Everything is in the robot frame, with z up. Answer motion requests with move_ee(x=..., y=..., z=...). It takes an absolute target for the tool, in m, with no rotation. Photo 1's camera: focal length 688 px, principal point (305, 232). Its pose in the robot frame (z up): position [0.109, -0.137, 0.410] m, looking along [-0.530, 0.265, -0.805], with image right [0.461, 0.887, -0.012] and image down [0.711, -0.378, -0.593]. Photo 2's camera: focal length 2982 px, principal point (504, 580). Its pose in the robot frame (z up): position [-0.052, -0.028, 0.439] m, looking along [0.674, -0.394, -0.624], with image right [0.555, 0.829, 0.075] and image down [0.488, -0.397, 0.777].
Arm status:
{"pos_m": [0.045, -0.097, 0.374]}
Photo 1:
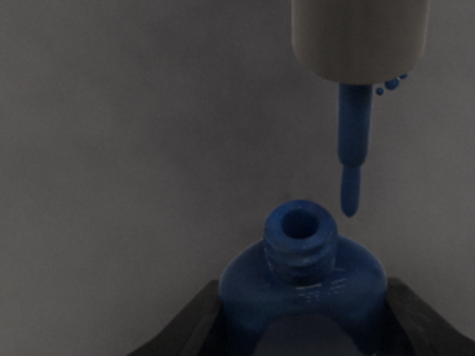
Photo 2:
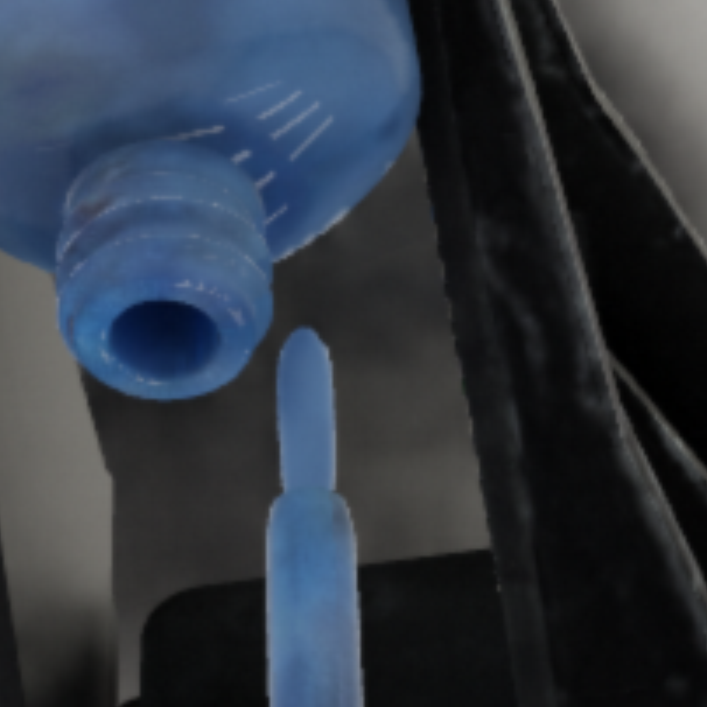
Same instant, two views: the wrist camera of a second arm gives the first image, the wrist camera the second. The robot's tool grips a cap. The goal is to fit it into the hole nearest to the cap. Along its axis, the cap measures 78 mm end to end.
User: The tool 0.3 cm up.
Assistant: move_ee(x=0.045, y=-0.097, z=0.377)
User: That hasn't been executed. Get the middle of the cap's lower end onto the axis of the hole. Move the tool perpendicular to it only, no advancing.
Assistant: move_ee(x=0.042, y=-0.105, z=0.374)
